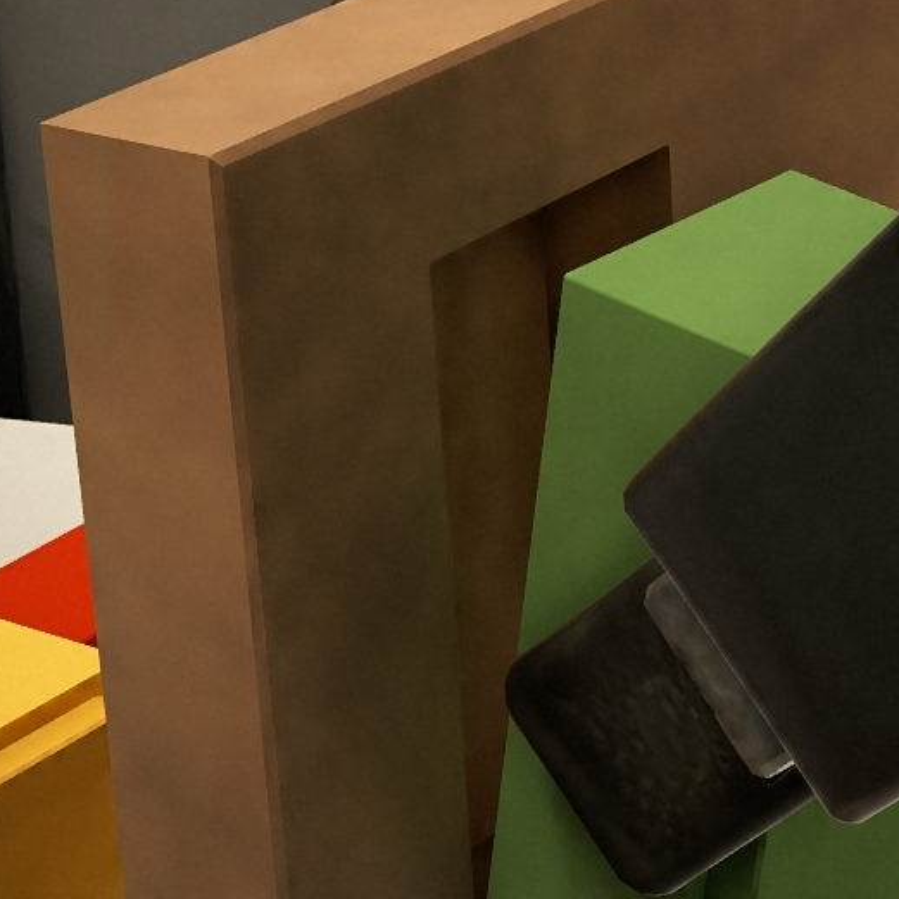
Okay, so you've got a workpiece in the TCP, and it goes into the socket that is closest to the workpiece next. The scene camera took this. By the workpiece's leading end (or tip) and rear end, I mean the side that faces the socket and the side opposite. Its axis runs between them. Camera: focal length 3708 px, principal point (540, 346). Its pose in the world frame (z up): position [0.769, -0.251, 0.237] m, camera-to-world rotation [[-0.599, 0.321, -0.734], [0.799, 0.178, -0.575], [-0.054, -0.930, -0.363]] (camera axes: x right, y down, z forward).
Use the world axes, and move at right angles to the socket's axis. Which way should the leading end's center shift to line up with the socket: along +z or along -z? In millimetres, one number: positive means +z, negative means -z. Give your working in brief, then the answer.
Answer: Move toward the bottom of the picture ≈ 0.9 mm, along [0.50, 0.00, -0.87]
Move to the far side ≈ 3.1 mm, along [-0.87, 0.00, -0.50]
z: 0.9 × -0.87 + 3.1 × -0.5 = -2.3 mm
Answer: -2.3
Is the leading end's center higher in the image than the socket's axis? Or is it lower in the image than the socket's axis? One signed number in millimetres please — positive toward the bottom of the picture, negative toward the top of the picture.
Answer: -0.9
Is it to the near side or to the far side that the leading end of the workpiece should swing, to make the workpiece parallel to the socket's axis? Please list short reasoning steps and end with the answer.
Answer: If it were straight, the workpiece would be seen about 57° from end-on
It's seen about 62° from end-on
Its rear end leans 62 - 57 = 5° to the far side, so its leading end points to the near side
Answer: far side
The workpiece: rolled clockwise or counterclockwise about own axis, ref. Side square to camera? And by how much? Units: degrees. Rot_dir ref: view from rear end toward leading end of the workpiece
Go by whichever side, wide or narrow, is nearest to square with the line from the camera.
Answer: counterclockwise, 33 deg
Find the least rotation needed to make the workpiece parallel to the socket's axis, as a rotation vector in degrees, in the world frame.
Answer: [10, 0, 1]
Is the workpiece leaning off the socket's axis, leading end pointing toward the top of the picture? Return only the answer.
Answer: yes
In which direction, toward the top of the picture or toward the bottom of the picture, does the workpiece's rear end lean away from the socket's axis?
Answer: down
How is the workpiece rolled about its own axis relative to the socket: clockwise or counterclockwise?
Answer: clockwise
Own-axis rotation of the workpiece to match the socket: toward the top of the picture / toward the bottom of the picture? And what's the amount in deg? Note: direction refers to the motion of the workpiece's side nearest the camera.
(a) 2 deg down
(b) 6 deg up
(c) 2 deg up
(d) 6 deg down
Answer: a
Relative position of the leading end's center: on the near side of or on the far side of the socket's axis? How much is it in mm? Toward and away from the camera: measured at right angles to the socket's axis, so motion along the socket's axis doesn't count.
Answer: near side, 3.1 mm
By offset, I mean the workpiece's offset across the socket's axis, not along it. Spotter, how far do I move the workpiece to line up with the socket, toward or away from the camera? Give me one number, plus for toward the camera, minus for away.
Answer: -3.1 mm
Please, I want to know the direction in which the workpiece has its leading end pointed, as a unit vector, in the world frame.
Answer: [-0.01, -0.98, 0.18]
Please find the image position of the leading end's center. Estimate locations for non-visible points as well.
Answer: (634, 564)
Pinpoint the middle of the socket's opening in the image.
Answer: (574, 560)
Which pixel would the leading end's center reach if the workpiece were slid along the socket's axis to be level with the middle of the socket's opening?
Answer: (557, 544)
